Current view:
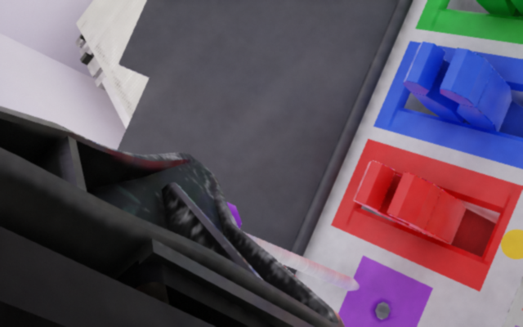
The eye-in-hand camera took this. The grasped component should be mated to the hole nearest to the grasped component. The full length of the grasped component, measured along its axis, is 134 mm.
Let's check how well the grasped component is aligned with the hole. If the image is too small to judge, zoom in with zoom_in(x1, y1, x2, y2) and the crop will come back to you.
zoom_in(310, 227, 410, 327)
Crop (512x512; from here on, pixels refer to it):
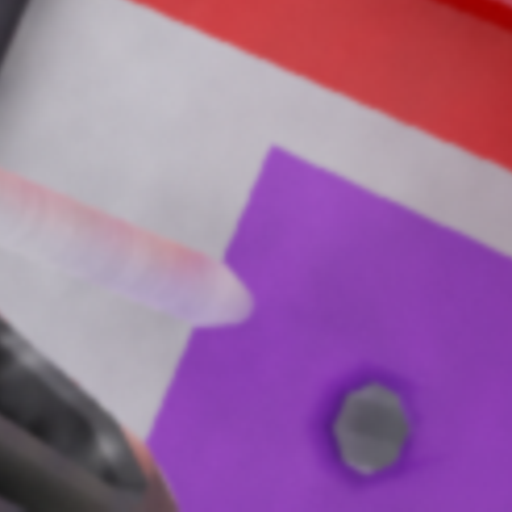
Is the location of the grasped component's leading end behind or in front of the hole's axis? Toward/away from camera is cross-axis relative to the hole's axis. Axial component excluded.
behind
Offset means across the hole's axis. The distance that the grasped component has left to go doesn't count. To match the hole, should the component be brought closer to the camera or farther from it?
Closer
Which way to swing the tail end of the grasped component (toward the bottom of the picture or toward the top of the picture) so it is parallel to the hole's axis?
down
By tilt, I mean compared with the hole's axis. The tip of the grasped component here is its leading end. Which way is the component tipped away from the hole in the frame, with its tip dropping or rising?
dropping
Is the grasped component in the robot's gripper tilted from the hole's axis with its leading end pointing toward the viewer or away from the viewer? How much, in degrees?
8° toward
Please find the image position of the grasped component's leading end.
[240, 306]
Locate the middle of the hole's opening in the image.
[357, 425]
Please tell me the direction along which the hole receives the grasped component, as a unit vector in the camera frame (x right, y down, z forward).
[0.61, 0.30, 0.73]
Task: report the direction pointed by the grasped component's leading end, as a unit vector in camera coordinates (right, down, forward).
[0.70, 0.37, 0.61]
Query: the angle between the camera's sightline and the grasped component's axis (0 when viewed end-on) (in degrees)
40
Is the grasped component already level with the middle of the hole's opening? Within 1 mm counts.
no
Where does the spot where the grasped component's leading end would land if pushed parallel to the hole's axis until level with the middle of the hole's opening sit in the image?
[346, 338]
